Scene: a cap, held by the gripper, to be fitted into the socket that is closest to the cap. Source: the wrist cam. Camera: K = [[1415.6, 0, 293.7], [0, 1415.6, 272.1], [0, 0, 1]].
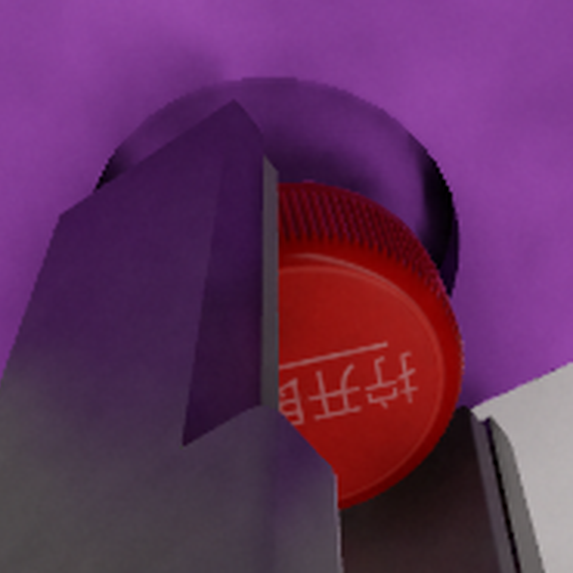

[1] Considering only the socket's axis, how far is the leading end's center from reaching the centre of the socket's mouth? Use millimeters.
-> 2.1 mm
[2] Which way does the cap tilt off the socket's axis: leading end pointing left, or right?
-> Left
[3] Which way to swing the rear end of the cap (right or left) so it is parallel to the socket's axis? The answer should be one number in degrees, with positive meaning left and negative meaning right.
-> 7
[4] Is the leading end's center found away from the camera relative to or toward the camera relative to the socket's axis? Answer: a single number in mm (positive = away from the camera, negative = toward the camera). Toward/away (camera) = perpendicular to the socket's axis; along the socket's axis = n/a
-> 6.3
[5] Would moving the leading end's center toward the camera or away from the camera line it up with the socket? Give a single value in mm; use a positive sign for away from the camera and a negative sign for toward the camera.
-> -6.3
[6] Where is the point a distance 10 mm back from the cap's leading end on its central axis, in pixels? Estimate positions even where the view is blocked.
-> (300, 377)
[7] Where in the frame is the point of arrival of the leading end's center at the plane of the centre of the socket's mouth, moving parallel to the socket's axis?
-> (287, 311)
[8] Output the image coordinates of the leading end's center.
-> (287, 322)
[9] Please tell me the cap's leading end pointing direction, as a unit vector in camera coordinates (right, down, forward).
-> [-0.12, -0.46, 0.88]
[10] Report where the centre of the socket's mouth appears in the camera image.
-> (272, 253)
